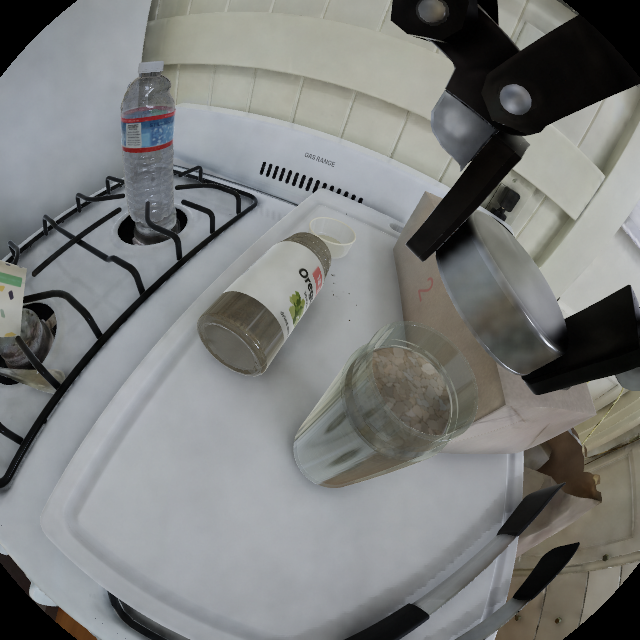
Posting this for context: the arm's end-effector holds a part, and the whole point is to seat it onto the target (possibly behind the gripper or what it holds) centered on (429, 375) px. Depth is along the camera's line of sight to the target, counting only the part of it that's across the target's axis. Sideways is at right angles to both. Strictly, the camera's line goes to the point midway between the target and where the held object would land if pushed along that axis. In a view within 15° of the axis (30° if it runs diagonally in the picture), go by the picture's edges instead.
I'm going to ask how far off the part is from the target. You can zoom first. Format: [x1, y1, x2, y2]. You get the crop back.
[270, 160, 580, 470]
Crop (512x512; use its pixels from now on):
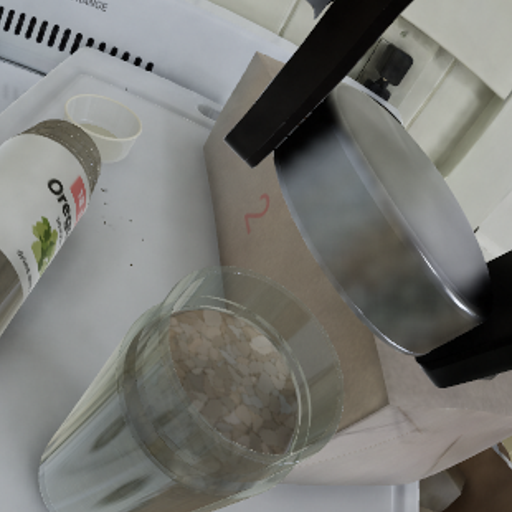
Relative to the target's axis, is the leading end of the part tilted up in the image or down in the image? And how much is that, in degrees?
up, 10°
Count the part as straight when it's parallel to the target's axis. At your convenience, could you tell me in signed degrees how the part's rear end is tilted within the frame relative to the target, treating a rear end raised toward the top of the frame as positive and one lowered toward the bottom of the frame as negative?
-10°
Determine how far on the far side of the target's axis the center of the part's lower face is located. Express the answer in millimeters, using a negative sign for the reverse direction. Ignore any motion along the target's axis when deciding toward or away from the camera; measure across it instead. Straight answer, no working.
16
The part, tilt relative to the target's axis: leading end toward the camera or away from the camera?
toward
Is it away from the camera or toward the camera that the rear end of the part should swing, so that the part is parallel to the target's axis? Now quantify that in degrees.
toward, 3°
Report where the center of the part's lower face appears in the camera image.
[367, 231]
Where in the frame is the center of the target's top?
[262, 355]
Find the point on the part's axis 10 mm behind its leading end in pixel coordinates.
[411, 198]
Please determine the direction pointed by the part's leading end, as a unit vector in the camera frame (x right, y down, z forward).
[-0.40, 0.49, 0.77]
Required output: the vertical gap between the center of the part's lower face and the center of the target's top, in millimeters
22 mm
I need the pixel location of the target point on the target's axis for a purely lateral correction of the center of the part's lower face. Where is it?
[346, 276]
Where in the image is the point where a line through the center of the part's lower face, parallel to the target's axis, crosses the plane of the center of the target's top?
[295, 306]
